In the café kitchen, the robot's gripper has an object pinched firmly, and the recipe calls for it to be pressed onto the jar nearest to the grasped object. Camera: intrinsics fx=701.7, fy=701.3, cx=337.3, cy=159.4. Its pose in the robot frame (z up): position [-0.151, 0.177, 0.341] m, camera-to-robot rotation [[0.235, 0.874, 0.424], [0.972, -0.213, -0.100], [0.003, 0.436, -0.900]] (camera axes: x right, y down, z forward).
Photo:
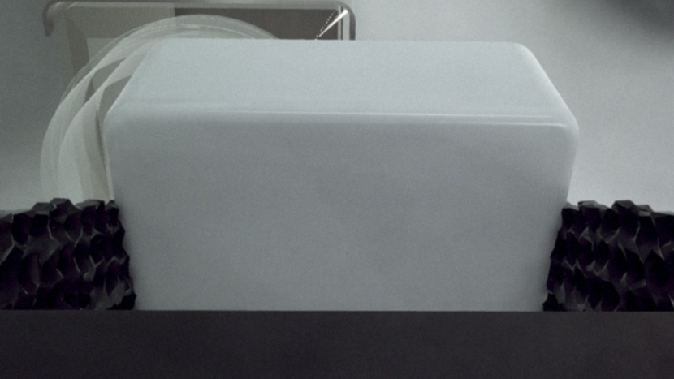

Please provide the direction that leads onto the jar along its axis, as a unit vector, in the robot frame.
[0.00, 0.00, -1.00]
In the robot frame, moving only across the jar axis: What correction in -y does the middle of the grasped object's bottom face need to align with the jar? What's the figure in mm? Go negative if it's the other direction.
25.8
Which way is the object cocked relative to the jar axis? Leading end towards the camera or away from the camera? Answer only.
towards
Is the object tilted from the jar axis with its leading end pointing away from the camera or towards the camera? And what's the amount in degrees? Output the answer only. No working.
4° towards
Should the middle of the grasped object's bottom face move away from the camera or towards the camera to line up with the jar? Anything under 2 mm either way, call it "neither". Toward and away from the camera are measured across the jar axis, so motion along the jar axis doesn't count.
away
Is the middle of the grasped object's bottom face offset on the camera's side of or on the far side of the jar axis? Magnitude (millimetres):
5.6 mm to the camera's side
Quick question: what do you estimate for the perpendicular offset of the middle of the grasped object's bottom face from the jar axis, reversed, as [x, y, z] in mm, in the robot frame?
[-6.2, -25.8, 0.0]
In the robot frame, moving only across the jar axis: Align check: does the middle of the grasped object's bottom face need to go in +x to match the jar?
no
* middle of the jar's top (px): (189, 191)
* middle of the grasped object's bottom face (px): (339, 205)
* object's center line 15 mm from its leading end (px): (339, 259)
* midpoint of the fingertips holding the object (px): (338, 243)
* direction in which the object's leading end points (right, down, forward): [0.01, -0.49, 0.87]
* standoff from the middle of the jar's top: 5.0 mm
